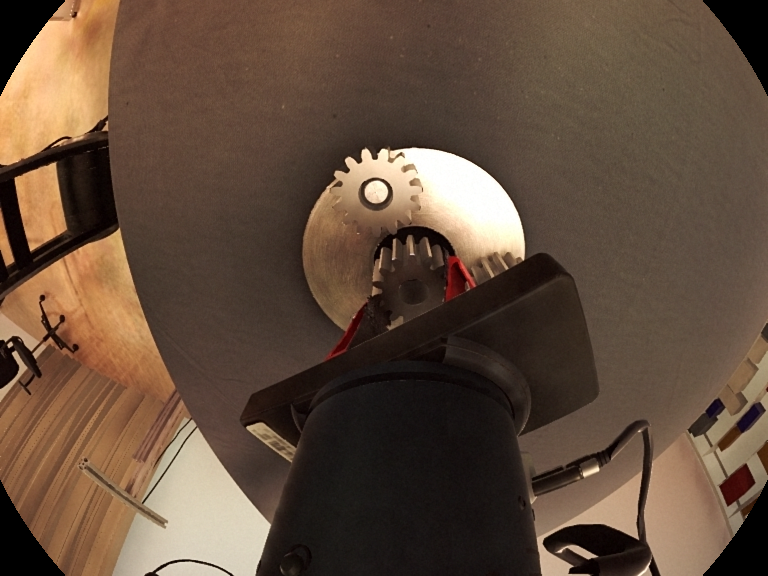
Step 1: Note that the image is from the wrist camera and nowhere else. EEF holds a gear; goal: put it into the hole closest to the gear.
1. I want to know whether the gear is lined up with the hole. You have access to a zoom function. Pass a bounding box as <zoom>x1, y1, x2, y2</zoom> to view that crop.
<zoom>320, 150, 500, 330</zoom>
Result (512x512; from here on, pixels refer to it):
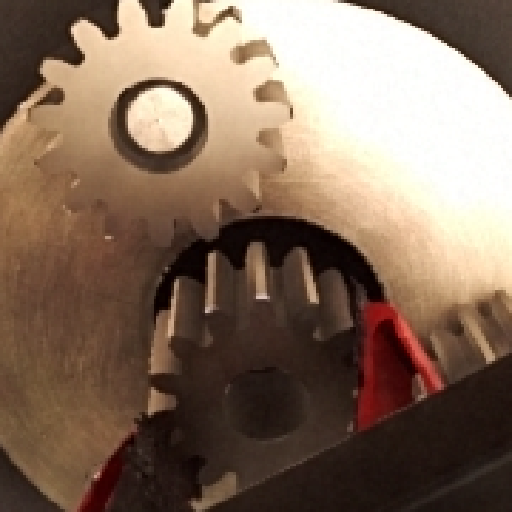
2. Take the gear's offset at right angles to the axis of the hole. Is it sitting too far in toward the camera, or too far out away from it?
Too far in toward the camera
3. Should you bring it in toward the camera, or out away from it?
Out away from it
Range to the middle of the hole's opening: 17.7 cm
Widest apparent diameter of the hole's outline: 239 px
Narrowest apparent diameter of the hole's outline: 214 px
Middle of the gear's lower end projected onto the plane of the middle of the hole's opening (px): [259, 324]
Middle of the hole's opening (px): [270, 332]
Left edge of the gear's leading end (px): [155, 346]
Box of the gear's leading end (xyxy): [156, 242, 363, 426]
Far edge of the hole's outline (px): [276, 433]
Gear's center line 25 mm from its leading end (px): [265, 405]
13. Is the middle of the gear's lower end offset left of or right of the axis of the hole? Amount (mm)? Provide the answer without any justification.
Left, 2.1 mm
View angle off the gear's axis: 28°
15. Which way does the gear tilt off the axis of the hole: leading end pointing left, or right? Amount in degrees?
Left, 1°
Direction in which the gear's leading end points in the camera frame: [0.04, -0.52, 0.85]
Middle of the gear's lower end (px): [260, 339]
